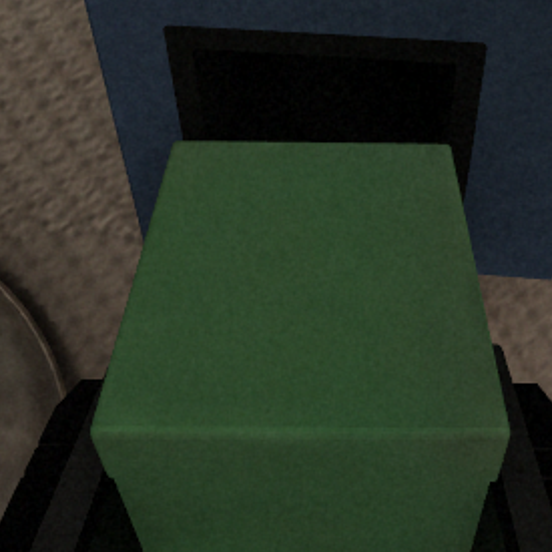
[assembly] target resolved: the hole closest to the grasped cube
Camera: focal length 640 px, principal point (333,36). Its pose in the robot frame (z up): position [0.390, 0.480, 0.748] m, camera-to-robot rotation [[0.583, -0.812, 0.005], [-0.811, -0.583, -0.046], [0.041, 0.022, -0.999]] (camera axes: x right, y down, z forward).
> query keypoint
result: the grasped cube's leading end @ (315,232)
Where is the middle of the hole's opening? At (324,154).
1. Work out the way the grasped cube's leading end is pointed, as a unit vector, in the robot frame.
[0.46, 0.27, -0.85]
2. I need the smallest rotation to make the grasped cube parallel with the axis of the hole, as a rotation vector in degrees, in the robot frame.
[-3, -2, -2]
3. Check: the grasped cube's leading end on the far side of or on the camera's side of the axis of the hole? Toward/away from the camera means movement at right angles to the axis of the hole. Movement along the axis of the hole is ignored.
far side
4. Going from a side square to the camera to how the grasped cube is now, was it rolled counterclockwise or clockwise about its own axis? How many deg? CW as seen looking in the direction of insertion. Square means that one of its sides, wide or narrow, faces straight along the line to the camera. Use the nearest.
3 degrees counterclockwise
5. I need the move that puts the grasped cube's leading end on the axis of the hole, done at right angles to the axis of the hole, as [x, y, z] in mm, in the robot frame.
[5.0, 3.5, 3.8]
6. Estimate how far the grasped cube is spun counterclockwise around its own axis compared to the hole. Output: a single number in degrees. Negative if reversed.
0
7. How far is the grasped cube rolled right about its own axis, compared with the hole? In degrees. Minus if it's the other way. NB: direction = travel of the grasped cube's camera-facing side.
0
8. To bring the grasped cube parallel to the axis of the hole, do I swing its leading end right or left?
right
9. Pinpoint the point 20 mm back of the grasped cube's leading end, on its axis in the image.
(311,325)
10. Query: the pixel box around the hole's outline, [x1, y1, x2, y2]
[192, 48, 458, 243]
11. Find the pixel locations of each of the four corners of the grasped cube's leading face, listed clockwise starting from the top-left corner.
(172,138), (453,140), (431,309), (205,307)
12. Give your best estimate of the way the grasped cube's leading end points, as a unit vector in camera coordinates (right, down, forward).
[0.02, -0.55, 0.84]
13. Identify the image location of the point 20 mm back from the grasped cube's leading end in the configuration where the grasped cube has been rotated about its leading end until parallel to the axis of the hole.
(302,324)
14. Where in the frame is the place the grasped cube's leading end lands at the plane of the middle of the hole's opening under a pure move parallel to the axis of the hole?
(323,178)
